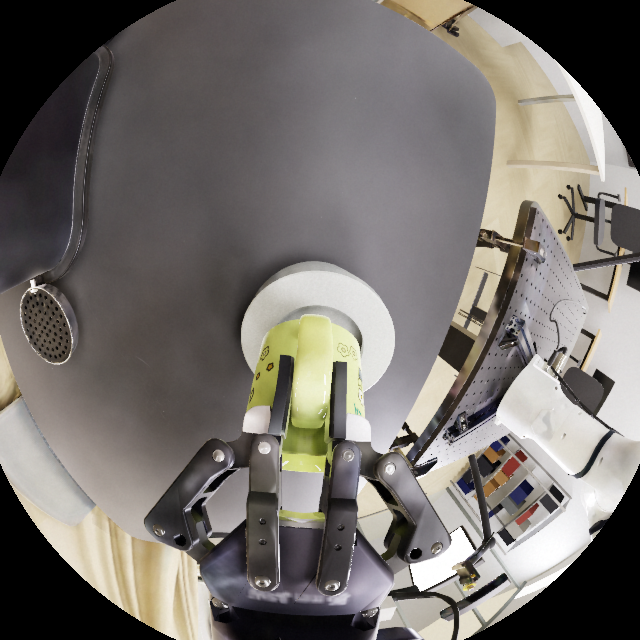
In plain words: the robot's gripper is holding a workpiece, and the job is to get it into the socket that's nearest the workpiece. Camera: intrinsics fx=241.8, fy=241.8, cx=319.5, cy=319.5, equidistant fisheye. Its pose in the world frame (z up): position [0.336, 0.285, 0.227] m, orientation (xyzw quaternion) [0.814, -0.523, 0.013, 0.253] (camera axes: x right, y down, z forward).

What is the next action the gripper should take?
Swing the workpiece's rear end 22 degrees closer to the camera, pivoting on its leading end. Move the workpiece 5.6 mm right and 8.3 mm farther from the camera. Then push it straight in.
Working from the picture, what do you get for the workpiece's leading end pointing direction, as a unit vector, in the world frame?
[0.49, -0.08, -0.87]
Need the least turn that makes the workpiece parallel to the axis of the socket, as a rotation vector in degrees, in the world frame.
[-9, 19, -7]
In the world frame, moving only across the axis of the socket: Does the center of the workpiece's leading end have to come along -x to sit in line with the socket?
yes
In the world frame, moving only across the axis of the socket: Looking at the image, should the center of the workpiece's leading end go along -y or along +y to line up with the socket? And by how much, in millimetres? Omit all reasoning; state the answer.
8.2 mm -y
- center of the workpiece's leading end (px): [310, 351]
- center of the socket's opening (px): [317, 348]
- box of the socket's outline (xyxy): [271, 305, 363, 384]
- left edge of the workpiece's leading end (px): [262, 346]
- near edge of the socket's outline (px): [321, 305]
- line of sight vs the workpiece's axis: 55 degrees
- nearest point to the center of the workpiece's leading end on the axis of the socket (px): [316, 359]
